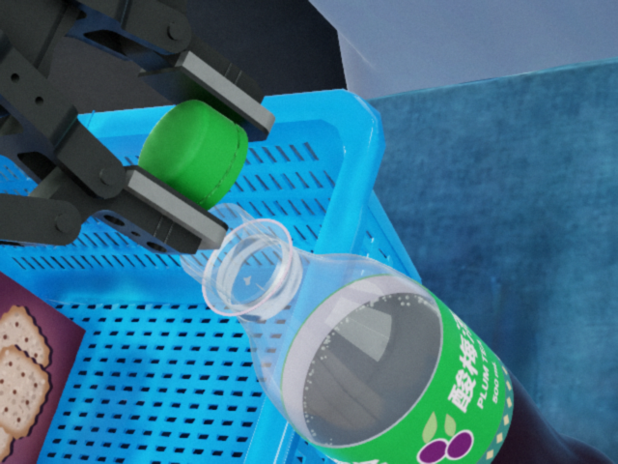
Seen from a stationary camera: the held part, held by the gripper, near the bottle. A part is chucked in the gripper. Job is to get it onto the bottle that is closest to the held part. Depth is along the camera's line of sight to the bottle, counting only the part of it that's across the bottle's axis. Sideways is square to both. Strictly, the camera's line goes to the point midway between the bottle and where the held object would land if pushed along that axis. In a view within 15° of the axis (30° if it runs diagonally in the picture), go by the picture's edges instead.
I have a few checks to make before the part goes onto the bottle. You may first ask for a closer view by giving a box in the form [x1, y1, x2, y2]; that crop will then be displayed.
[50, 20, 330, 300]
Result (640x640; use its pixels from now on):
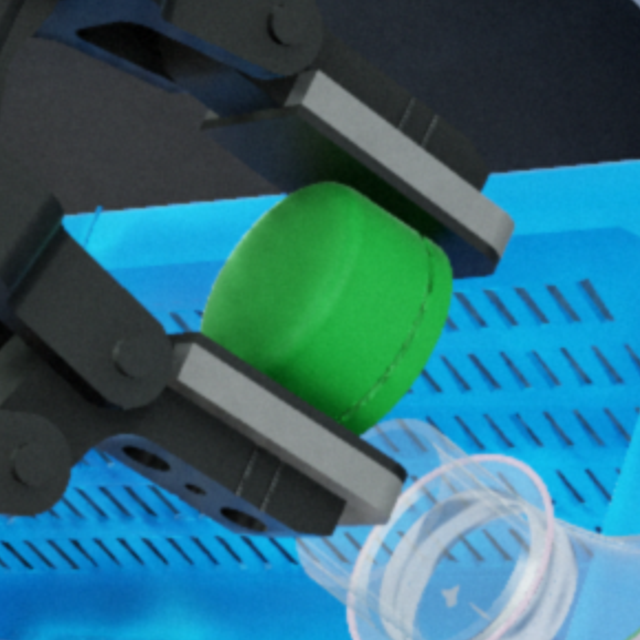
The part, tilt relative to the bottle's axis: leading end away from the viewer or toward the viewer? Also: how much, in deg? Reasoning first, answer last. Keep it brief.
Leading end at (369, 345)
10 mm back along its center line: (312, 305)
If it were straight, that would be at (322, 304)
The difference has a component of 8.3 px away from the viewer
At about 4.85 px/mm, that's 8.3 / 4.85 = 1.7 mm
Its back end leans asin(1.7 / 10) = 10° that way, so its leading end points toward the viewer
=> 10 degrees toward
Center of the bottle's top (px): (373, 502)
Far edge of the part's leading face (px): (326, 308)
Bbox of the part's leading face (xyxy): [288, 241, 453, 449]
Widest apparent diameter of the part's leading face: 240 px
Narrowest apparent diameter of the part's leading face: 114 px
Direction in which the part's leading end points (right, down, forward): [0.70, 0.48, 0.53]
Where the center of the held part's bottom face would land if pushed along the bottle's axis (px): (421, 389)
